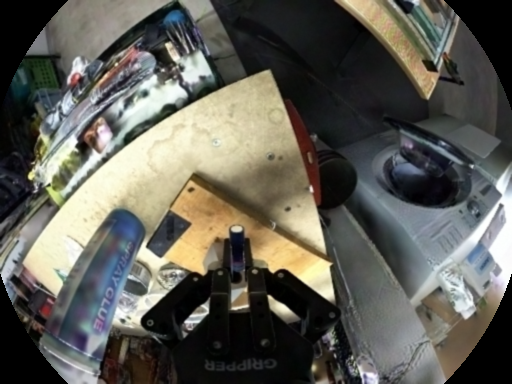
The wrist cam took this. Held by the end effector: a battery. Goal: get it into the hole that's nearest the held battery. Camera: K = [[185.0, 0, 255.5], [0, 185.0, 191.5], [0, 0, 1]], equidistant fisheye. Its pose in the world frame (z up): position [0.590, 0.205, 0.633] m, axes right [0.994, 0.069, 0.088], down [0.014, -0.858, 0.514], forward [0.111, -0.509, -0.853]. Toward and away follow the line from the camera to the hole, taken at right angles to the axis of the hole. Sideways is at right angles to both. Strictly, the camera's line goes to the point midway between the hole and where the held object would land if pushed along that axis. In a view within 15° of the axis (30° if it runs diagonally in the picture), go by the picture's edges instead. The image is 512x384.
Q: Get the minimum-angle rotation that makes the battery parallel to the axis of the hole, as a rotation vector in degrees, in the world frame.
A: [7, -3, -25]
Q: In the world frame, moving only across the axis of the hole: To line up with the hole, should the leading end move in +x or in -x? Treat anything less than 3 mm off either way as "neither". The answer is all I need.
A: neither
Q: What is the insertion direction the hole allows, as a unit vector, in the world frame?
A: [-0.39, -0.92, 0.00]
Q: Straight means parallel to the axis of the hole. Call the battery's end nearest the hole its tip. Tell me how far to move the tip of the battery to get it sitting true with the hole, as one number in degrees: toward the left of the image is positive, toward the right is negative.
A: 25°
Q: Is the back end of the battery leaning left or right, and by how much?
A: Left, 25°
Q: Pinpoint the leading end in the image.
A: (238, 267)
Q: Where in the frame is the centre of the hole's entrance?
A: (233, 275)
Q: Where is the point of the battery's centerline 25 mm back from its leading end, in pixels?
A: (237, 250)
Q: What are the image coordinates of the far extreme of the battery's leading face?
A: (241, 263)
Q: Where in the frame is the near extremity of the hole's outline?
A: (230, 280)
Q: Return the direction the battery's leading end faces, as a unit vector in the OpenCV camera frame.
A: [-0.02, 0.92, 0.40]
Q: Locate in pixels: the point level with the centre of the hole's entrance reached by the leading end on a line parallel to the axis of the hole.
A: (232, 276)
